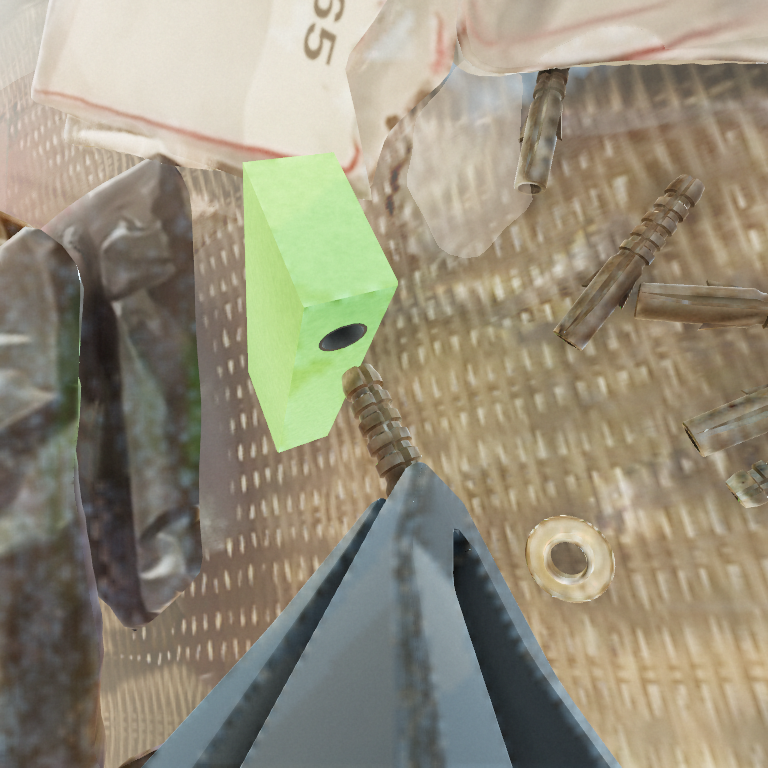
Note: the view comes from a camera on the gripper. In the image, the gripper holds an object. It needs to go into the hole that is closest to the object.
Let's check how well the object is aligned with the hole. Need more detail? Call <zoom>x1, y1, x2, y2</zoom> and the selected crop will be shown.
<zoom>260, 260, 510, 510</zoom>
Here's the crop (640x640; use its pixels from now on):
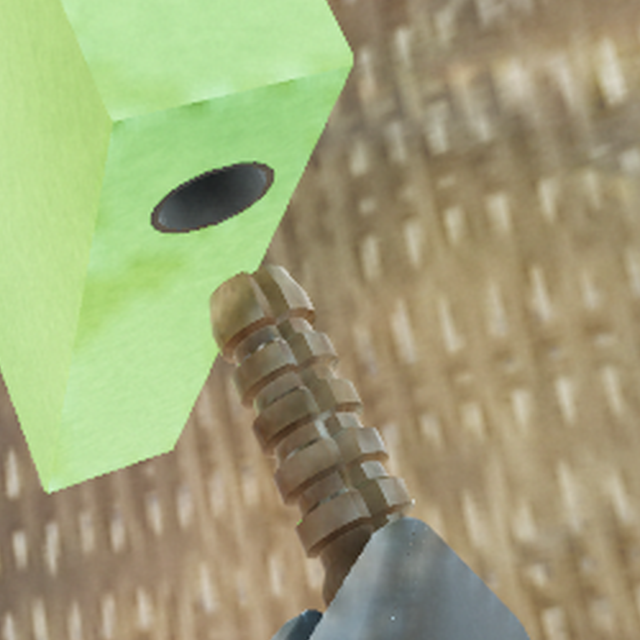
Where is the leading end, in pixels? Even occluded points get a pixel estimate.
[245, 285]
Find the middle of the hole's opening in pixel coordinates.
[213, 199]
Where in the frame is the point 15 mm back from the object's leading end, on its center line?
[316, 436]
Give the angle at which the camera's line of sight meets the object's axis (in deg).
66
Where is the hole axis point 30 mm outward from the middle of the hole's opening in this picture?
[354, 521]
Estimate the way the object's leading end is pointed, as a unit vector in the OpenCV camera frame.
[-0.41, -0.83, 0.37]
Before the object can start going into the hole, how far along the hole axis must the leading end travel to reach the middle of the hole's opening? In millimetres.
7.4 mm
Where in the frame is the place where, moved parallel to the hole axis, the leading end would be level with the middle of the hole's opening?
[213, 213]
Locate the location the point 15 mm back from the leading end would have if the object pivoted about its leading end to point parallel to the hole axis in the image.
[313, 442]
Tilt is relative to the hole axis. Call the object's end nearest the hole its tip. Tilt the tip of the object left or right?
Right
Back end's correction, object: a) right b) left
b
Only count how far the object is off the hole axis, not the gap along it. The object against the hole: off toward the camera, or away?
away
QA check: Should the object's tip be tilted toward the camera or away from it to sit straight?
The tip should be tilted 6° toward the camera.
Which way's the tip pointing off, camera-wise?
Away from the camera.
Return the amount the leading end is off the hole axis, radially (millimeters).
3.0
